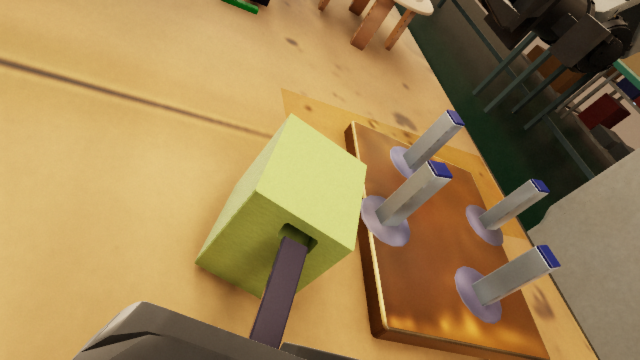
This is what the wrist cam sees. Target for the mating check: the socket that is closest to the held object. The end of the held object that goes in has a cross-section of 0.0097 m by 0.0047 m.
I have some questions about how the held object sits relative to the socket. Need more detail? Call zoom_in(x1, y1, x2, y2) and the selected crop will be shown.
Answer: zoom_in(180, 150, 390, 360)
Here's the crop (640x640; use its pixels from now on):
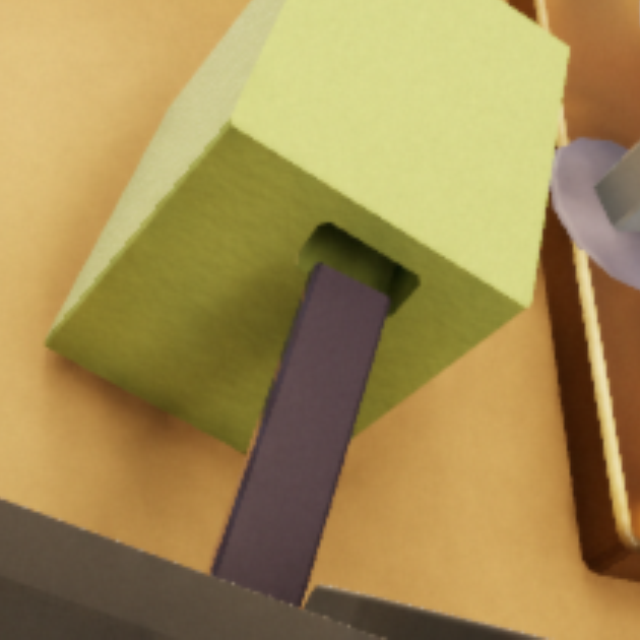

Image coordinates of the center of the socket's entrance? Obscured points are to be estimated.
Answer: (356, 271)

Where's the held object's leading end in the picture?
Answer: (351, 283)

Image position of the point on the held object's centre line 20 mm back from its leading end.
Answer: (293, 462)

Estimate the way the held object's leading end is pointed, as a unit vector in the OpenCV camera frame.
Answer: [0.24, -0.76, 0.60]

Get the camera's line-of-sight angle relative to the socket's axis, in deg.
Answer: 50

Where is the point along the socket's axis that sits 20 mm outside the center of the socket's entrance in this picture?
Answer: (310, 423)

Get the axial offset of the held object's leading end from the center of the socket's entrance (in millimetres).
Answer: 4

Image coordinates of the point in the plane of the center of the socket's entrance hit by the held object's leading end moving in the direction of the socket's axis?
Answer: (359, 257)

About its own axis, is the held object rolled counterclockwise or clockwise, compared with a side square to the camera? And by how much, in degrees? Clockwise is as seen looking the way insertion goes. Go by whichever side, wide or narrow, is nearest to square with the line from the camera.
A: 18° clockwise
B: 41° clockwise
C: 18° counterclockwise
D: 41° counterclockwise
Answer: A

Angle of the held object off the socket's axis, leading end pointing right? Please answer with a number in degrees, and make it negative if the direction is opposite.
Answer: 1

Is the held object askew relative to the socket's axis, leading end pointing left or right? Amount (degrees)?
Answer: 1° right

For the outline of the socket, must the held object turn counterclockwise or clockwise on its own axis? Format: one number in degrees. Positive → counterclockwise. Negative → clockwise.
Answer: -3

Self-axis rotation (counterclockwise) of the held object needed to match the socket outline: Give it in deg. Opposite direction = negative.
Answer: -3

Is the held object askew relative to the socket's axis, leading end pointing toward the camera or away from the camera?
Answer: Toward

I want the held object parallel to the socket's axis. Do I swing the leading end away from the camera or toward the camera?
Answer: Away

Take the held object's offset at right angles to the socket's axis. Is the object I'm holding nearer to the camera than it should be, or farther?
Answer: It's nearer than it should be.
